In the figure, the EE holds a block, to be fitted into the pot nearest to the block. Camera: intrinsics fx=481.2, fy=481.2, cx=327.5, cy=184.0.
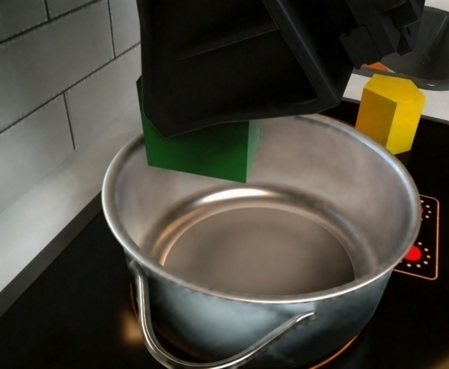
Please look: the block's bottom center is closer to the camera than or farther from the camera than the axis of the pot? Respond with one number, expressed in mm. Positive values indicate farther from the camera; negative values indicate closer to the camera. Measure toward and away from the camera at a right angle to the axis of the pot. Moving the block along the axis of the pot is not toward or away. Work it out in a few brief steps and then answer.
Bottom at (206, 152), pot at (270, 178)
Gap along the axis ≈ 3.4 mm
Pushed straight in, it lands at (206, 159)
Its miss has a component of 16.3 px farther from the camera
Scale that way ≈ 1.47 px/mm
Offset = 16.3 / 1.47 = 11.1 mm
Answer: 11.1
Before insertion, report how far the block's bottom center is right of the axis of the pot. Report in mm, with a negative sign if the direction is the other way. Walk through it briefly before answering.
Bottom at (206, 152), pot at (270, 178)
Gap along the axis ≈ 3.4 mm
Pushed straight in, it lands at (206, 159)
Its miss has a component of 64.6 px left
Scale that way ≈ 2.54 px/mm
Offset = 64.6 / 2.54 = 25.4 mm
Answer: -25.4
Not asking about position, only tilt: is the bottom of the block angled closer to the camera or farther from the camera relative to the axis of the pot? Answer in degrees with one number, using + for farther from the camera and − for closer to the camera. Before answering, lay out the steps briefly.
If it were straight, the block would be seen about 56° from end-on
It's seen about 49° from end-on
Its upper end leans 56 - 49 = 7° closer to the camera, so its bottom points farther from the camera
Answer: 7
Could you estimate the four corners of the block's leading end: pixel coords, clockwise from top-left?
(171, 123), (259, 140), (245, 183), (148, 165)
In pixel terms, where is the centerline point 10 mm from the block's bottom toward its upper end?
(206, 132)
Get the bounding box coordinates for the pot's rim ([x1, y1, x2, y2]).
[111, 106, 413, 293]
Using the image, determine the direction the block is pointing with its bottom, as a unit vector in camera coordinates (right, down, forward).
[-0.15, 0.70, 0.69]
